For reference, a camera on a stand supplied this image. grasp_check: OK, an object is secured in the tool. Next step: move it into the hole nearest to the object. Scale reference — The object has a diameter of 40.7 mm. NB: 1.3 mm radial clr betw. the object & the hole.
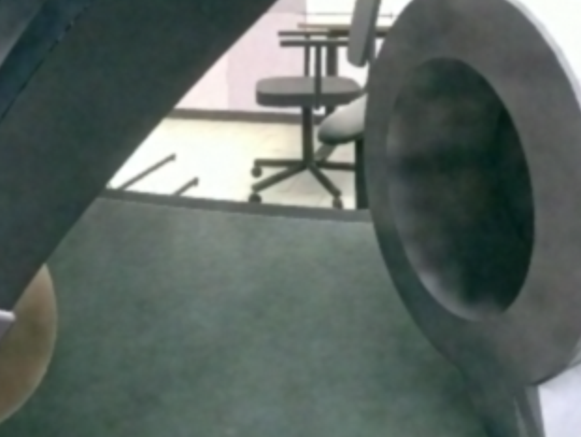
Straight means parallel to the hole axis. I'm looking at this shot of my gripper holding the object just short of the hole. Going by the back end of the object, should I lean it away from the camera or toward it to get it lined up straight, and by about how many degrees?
Away from the camera, 6°
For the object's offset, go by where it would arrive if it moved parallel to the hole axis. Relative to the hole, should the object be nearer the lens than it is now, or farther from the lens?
Nearer
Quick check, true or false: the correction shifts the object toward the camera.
True
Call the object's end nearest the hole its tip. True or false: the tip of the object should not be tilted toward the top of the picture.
False
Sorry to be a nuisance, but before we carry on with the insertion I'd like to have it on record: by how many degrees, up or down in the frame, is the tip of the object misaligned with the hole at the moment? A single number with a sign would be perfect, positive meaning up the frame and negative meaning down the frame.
-11°
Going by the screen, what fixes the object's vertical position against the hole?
Bring it higher
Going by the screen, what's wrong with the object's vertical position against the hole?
It's low
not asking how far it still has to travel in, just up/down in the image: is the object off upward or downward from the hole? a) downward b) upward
a
